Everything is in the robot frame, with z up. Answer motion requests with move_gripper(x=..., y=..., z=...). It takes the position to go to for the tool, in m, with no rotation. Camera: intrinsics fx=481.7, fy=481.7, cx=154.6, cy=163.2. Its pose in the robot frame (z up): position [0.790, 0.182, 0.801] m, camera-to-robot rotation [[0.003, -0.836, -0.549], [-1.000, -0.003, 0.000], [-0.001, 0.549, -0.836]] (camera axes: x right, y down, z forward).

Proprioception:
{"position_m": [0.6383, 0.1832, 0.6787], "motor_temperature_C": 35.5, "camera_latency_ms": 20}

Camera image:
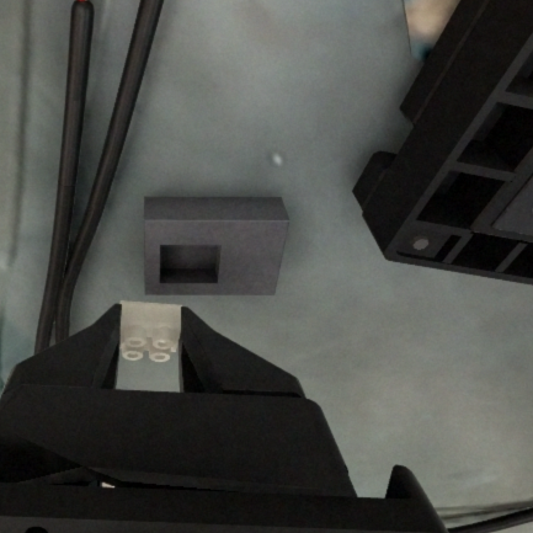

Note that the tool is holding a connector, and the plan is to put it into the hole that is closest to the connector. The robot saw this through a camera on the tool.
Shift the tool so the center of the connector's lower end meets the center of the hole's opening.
move_gripper(x=0.6467, y=0.1663, z=0.6599)
